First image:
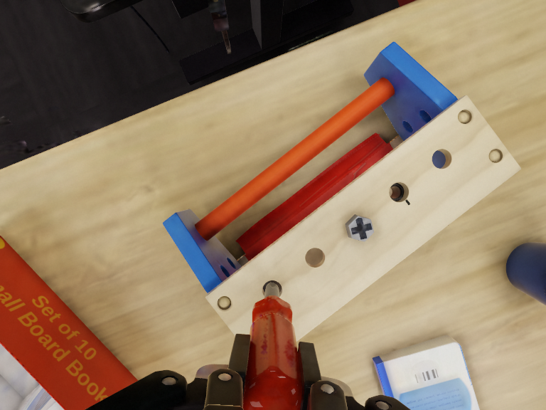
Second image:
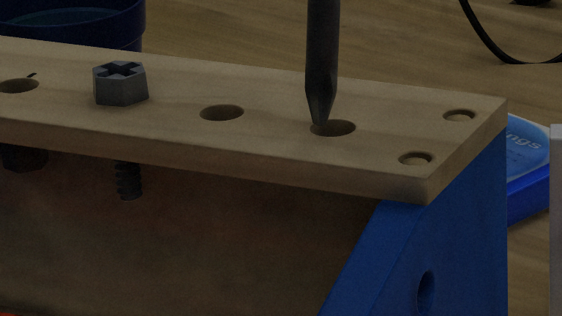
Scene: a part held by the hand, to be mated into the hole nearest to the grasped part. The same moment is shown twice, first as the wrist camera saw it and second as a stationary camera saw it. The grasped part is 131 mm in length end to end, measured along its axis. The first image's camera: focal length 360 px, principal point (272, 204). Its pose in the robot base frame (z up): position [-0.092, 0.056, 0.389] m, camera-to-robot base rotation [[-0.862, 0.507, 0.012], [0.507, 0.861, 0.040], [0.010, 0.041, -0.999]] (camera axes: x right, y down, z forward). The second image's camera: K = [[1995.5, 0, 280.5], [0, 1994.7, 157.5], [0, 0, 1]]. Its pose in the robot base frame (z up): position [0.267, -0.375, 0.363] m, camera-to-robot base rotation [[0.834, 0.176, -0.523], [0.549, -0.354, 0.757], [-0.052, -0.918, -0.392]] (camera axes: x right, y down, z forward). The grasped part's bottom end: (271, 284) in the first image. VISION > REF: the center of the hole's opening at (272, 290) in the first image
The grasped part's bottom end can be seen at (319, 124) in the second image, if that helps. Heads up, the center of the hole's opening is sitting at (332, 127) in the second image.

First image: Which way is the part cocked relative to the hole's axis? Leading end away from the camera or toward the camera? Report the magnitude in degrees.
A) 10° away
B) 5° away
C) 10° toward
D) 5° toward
D

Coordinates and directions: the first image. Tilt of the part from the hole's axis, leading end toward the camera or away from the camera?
toward

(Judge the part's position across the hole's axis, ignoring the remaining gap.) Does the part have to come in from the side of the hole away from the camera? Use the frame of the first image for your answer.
No

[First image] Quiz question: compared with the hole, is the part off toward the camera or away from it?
Toward it

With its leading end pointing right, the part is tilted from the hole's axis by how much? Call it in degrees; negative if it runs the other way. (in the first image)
0

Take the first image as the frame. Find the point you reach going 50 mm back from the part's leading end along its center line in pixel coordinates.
(272, 313)

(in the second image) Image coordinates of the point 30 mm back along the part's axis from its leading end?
(322, 34)

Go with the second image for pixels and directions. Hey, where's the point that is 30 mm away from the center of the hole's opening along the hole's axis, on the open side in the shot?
(328, 39)

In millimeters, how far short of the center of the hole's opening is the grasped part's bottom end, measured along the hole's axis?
2 mm

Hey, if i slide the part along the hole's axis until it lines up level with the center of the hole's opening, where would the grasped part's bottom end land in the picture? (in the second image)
(319, 131)

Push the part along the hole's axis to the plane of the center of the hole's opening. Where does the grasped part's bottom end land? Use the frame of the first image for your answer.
(271, 283)

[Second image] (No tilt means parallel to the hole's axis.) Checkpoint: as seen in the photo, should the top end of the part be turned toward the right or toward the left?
left
